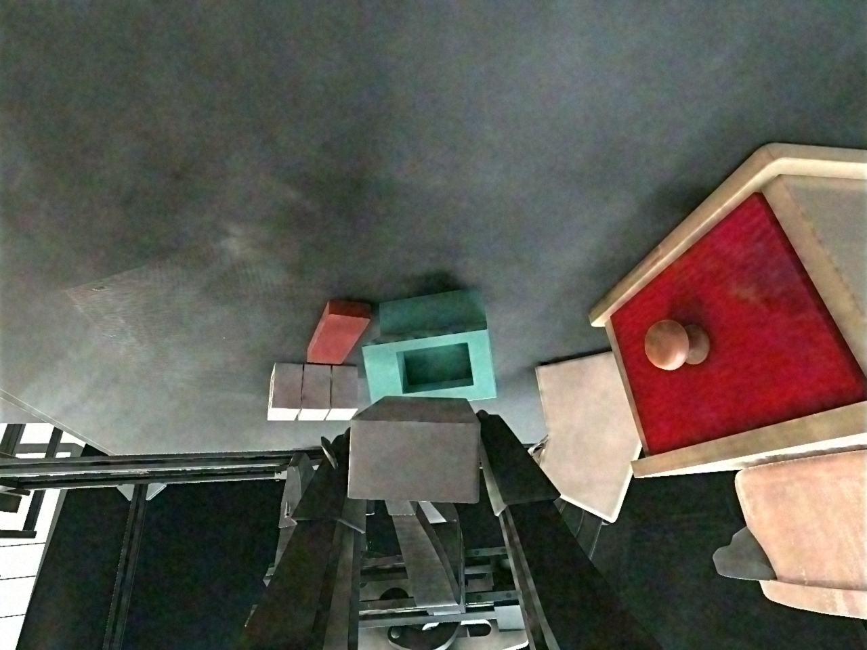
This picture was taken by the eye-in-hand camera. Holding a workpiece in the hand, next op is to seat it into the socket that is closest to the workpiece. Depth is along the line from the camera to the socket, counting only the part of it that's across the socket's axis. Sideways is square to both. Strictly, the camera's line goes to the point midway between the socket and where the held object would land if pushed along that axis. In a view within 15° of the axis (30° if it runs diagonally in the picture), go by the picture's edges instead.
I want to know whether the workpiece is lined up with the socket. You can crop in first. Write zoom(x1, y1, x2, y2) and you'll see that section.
zoom(240, 270, 570, 600)
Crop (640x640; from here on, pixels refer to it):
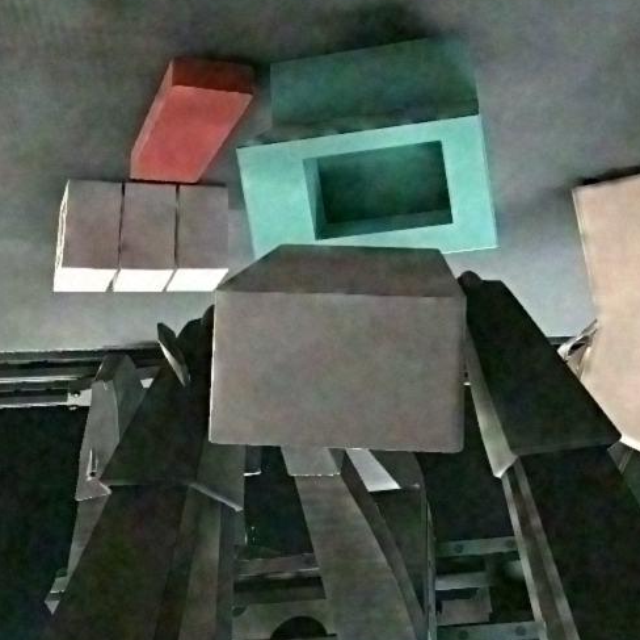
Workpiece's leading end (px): (358, 293)
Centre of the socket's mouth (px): (377, 191)
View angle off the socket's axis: 14 degrees
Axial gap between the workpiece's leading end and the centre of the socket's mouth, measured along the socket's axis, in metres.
Can't tell exactly when looking along the axis: roughly 0.0200 to 0.0420 m. A look from the side would help.
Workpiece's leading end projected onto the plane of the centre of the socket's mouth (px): (374, 255)
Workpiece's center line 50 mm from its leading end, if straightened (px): (316, 399)
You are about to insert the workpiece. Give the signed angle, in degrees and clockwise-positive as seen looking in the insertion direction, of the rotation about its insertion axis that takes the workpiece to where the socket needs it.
-10°
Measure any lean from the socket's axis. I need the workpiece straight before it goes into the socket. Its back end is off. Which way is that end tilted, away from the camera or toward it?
Toward the camera.
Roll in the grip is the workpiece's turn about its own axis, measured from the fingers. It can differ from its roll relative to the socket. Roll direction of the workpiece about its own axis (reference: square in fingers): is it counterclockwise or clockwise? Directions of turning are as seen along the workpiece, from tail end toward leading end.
Clockwise
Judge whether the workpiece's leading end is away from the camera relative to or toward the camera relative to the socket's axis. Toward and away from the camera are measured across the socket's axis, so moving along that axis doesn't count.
Away
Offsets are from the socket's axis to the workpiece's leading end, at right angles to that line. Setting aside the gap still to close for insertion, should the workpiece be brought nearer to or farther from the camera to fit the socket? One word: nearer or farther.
nearer
